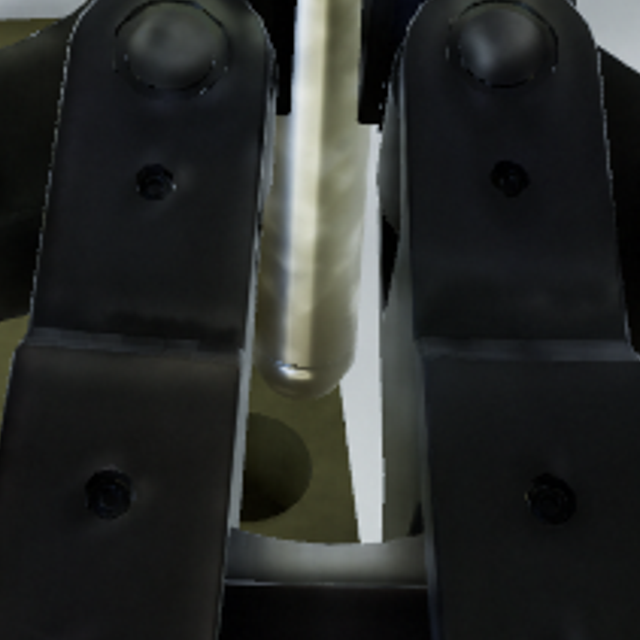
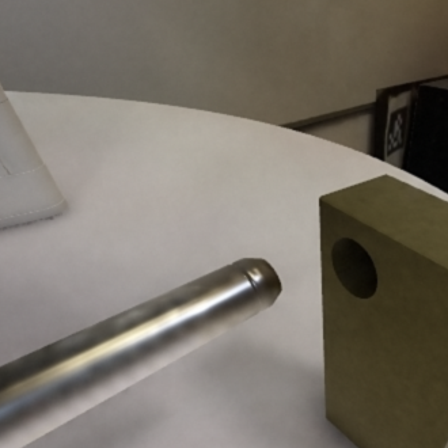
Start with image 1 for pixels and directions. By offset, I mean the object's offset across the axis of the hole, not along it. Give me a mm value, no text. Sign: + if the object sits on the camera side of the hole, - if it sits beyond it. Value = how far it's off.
3
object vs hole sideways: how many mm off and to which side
6 mm, right
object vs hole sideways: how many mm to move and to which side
6 mm, left
